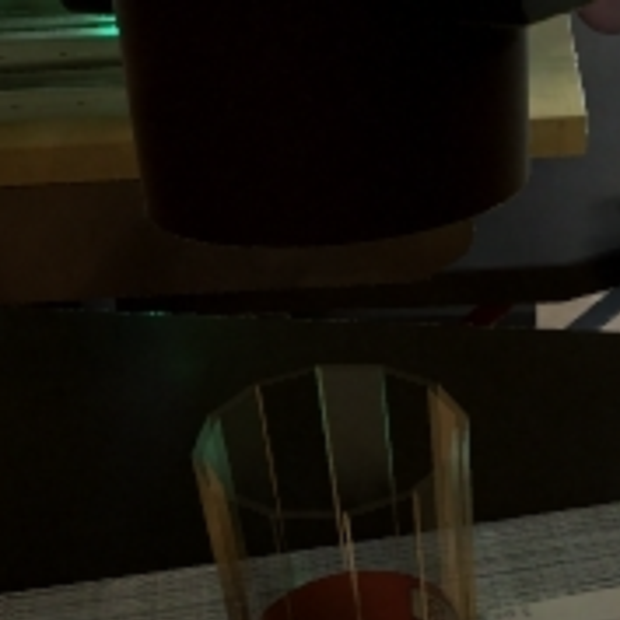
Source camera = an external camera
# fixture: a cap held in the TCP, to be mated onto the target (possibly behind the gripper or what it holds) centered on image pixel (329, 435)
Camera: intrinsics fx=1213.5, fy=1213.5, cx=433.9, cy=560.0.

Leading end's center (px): [338, 187]
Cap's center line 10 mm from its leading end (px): [326, 83]
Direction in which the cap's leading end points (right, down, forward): [0.07, 0.84, 0.53]
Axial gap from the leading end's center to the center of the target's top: 32 mm
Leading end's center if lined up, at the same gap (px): [295, 176]
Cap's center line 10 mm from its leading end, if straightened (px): [327, 86]
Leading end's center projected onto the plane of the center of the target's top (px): [367, 450]

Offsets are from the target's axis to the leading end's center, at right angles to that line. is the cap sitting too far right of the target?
yes

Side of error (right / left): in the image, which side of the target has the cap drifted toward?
Right

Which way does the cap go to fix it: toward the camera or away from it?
Away from the camera, 4 mm.

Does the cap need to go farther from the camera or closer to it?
Farther from the camera, by 4 mm.

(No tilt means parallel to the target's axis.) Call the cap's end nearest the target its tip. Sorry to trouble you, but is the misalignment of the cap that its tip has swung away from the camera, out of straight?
No
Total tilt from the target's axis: 8°
